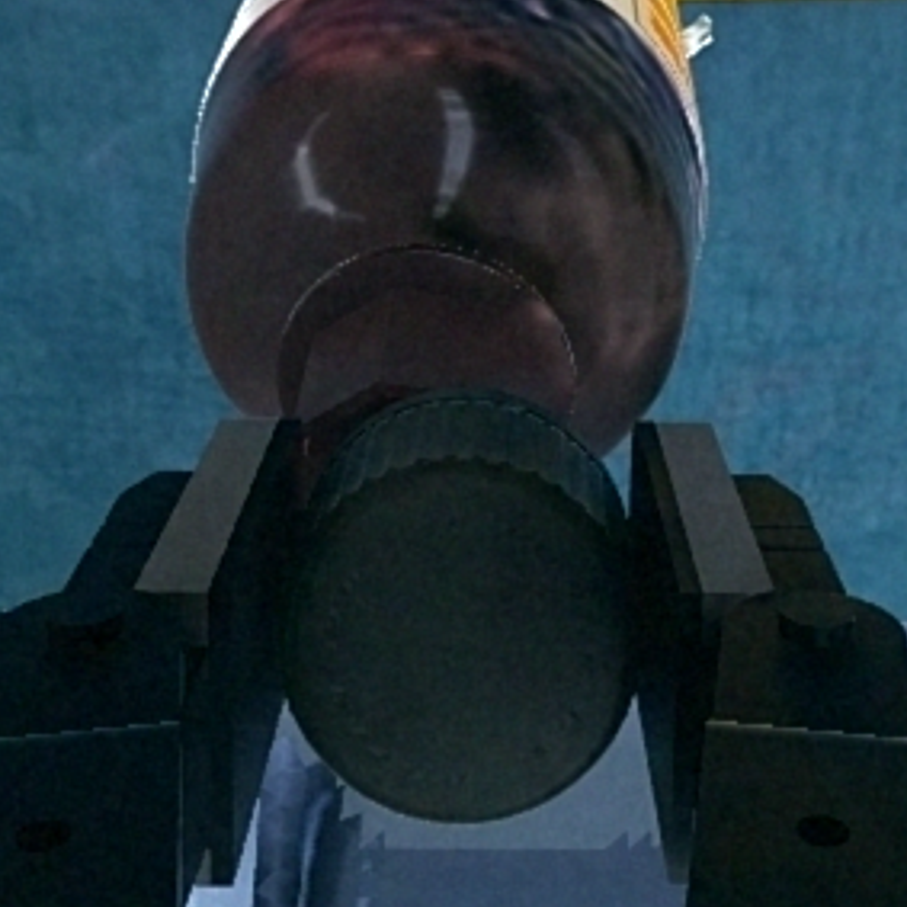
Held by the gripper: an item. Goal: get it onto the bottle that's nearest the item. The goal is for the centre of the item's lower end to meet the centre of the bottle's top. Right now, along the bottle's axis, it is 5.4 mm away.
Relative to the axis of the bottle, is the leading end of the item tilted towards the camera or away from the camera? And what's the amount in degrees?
18° away
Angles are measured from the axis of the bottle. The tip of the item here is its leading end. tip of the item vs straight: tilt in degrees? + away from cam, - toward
+18°
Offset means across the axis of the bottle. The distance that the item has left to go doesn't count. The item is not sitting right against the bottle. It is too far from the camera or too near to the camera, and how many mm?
Too far from the camera, by 1.9 mm.
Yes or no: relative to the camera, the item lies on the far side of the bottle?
Yes
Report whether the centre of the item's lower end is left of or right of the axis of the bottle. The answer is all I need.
Right
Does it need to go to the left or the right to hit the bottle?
left
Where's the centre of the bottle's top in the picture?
[410, 496]
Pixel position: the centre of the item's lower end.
[466, 555]
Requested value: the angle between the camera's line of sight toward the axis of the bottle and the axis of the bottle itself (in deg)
38
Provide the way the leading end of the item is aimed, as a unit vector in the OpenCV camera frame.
[-0.05, -0.11, 0.99]
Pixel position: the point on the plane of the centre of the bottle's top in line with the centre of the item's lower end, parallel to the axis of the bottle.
[469, 517]
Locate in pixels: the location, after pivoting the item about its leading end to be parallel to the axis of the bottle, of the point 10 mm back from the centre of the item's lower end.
[461, 634]
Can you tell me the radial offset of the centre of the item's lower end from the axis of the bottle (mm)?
5.8
